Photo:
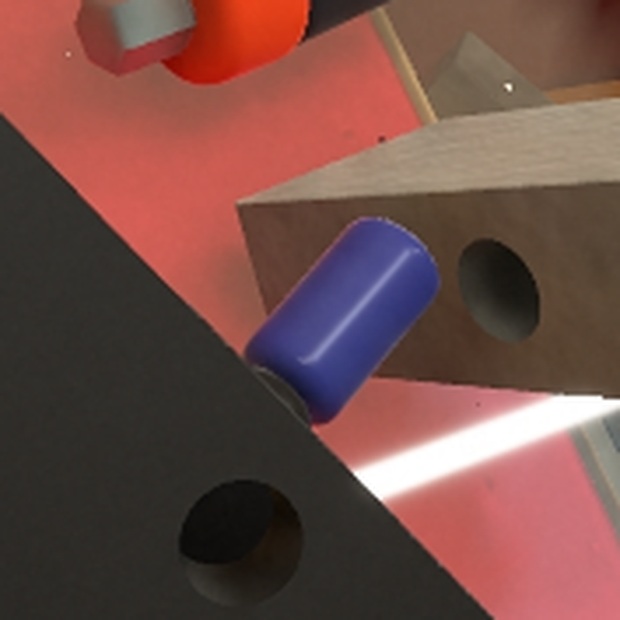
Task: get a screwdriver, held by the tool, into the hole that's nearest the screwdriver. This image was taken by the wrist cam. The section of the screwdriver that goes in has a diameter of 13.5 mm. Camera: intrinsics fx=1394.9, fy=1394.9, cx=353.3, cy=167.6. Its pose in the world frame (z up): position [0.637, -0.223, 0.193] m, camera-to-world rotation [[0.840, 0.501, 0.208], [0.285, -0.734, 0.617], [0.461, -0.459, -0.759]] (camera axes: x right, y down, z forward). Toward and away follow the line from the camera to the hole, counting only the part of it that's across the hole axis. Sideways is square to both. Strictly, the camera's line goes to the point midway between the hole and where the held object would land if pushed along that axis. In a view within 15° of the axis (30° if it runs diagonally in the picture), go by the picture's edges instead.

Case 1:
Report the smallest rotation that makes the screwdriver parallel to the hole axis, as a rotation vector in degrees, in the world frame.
[-8, 6, -20]
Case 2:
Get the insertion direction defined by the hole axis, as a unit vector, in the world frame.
[0.59, 0.81, 0.00]
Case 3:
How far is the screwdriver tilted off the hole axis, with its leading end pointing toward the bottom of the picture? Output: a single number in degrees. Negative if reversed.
-21
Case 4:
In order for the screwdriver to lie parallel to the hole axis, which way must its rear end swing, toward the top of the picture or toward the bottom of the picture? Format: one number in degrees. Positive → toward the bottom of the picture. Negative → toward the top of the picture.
-21
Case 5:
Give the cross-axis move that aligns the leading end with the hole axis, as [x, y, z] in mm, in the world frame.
[7.3, -5.3, -6.8]
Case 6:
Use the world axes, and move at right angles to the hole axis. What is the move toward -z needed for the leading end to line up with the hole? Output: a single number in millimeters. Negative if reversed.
6.8
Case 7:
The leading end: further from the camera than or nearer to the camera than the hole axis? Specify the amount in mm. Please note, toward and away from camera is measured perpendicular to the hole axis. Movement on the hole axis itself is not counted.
5.6 mm nearer
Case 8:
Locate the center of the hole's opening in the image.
[497, 290]
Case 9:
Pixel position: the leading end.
[399, 252]
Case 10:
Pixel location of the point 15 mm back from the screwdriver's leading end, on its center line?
[326, 338]
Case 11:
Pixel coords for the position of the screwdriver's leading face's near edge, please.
[426, 239]
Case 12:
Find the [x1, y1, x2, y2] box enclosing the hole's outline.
[457, 238, 540, 342]
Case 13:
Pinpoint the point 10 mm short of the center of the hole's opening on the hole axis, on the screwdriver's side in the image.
[445, 318]
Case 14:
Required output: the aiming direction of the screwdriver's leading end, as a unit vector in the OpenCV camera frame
[0.57, -0.63, 0.52]
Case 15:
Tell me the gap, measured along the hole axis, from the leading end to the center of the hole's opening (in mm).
16.4
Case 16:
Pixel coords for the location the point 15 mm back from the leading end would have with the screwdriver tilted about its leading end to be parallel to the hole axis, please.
[306, 296]
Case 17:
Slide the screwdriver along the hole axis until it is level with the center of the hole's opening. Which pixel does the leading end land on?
[489, 209]
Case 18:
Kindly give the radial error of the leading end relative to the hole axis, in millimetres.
11.3
